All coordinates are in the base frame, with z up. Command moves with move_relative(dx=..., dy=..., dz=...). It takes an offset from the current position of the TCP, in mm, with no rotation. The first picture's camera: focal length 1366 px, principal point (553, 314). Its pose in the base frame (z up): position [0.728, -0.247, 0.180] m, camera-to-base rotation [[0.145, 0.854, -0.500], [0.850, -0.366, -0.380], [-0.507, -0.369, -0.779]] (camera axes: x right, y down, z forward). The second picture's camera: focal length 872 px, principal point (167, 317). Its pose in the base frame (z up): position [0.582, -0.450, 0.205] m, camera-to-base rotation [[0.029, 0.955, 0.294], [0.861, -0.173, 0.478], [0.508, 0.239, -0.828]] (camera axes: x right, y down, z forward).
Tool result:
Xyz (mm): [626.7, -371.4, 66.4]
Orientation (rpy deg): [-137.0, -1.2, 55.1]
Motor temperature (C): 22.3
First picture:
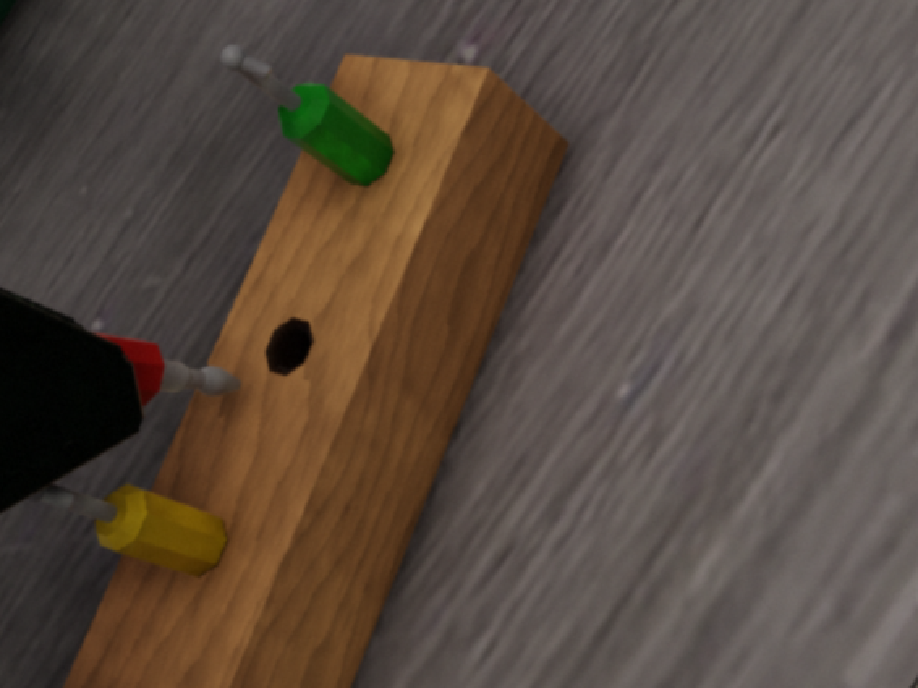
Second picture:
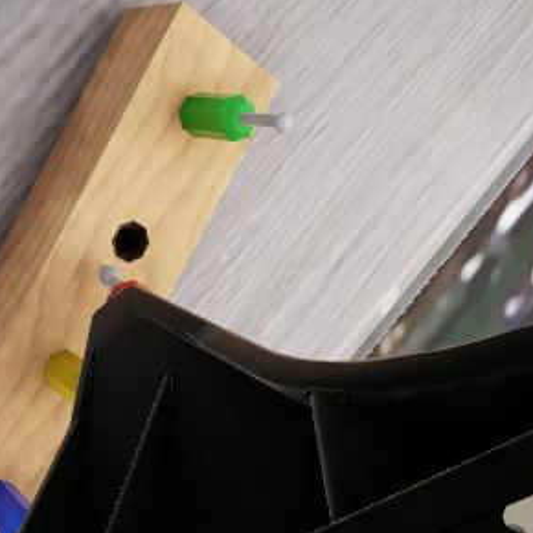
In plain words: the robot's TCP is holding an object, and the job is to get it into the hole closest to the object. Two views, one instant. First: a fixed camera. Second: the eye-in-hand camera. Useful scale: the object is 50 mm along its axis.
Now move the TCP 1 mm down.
move_relative(dx=0.0, dy=0.0, dz=-1.0)

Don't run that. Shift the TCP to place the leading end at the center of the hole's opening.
move_relative(dx=-4.2, dy=8.3, dz=-2.3)
